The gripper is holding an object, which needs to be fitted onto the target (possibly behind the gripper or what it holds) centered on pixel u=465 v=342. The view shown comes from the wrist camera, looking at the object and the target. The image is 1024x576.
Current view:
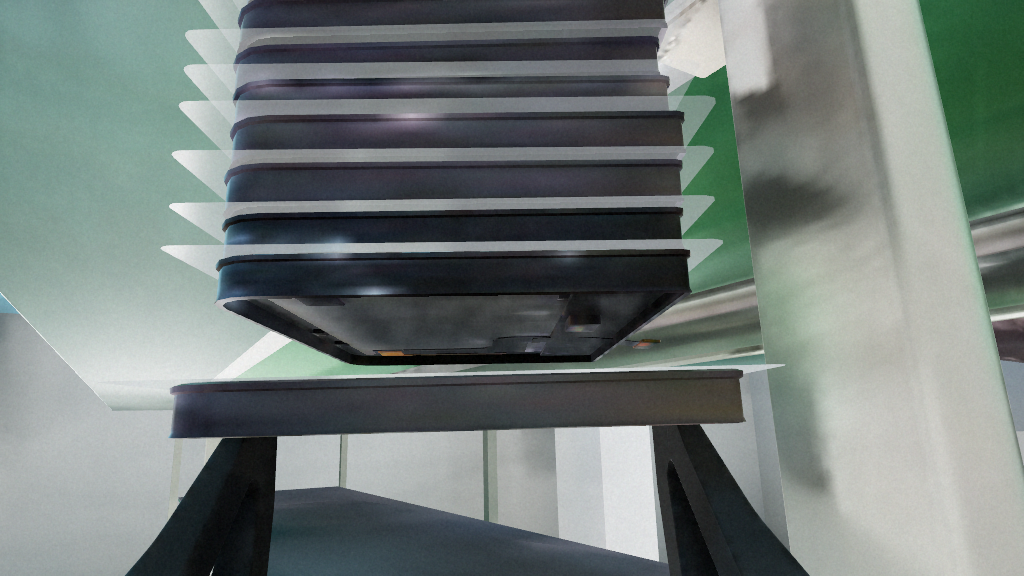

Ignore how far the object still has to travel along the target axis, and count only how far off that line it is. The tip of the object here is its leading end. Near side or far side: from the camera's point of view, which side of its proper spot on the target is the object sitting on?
Near side
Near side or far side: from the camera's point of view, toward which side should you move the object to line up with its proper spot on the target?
Far side
